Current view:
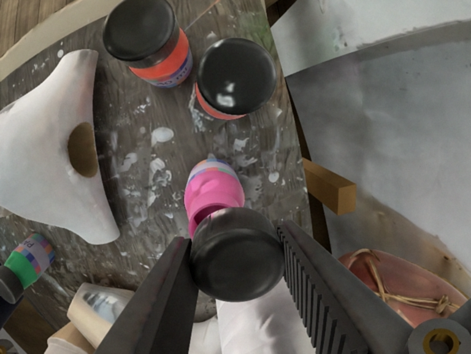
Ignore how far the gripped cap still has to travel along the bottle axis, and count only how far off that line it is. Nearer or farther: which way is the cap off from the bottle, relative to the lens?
Nearer
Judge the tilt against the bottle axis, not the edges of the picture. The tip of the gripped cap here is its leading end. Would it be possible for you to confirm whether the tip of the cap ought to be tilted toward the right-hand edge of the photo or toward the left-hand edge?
It ought to be tilted toward the left-hand edge.
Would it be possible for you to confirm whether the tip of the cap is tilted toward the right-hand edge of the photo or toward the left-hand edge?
It is tilted toward the right-hand edge.
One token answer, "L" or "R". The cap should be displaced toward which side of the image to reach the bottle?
L
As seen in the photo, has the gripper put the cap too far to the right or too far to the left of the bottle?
It has put it too far to the right.
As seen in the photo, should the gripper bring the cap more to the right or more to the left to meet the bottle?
It should bring it more to the left.
